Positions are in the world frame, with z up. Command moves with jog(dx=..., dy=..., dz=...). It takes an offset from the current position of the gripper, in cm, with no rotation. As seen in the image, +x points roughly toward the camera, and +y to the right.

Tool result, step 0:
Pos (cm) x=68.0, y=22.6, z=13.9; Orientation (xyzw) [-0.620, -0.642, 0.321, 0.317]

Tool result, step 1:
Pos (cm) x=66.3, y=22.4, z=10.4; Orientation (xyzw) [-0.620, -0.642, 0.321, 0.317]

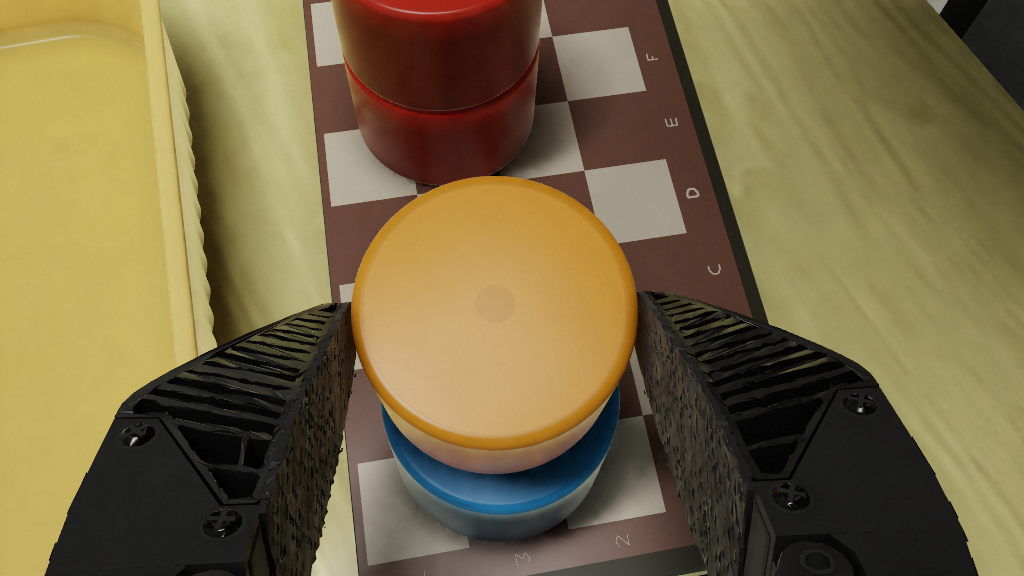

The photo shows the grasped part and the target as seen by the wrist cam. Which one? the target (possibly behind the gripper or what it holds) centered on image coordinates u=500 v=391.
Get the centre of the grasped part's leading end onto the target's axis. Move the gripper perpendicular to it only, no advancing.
jog(dx=0.7, dy=0.1, dz=0.0)
